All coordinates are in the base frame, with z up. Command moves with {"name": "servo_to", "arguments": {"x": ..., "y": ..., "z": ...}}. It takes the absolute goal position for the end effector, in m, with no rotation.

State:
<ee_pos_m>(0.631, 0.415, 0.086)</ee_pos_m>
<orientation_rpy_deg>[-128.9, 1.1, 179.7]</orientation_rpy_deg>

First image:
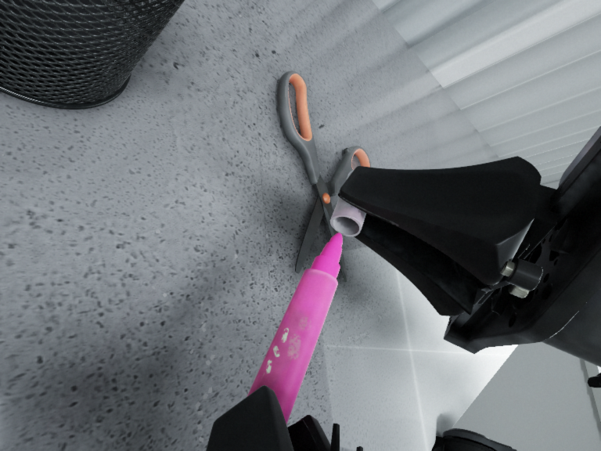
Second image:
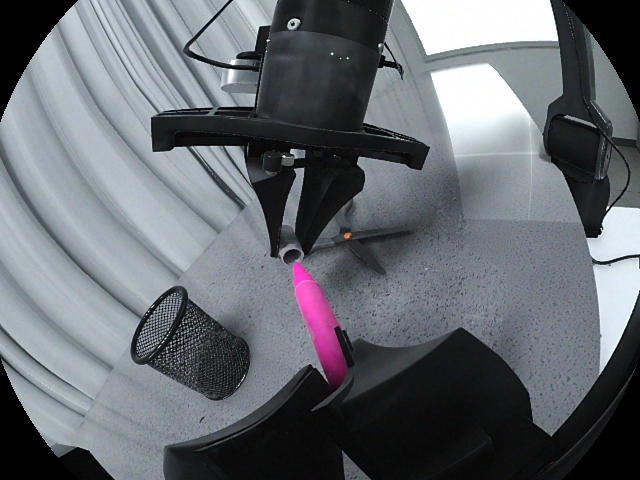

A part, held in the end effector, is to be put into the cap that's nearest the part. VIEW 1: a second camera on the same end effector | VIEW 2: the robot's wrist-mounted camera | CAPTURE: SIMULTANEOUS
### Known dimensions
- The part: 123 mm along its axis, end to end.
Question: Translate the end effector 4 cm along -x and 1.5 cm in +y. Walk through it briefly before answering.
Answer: Now at (0.631, 0.415, 0.086)
Move by (-0.040, 0.015, 0.000)
x: 0.631 - 0.040 = 0.591
y: 0.415 + 0.015 = 0.430
z: 0.086 + 0.000 = 0.086
=> {"name": "servo_to", "arguments": {"x": 0.591, "y": 0.430, "z": 0.086}}
